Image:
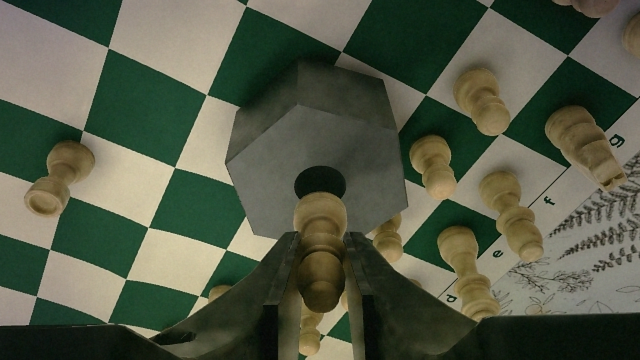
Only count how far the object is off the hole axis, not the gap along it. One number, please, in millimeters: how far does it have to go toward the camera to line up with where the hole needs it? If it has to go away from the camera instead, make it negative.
+1.7 mm
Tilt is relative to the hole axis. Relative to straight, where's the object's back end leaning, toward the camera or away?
It's leaning toward the camera.
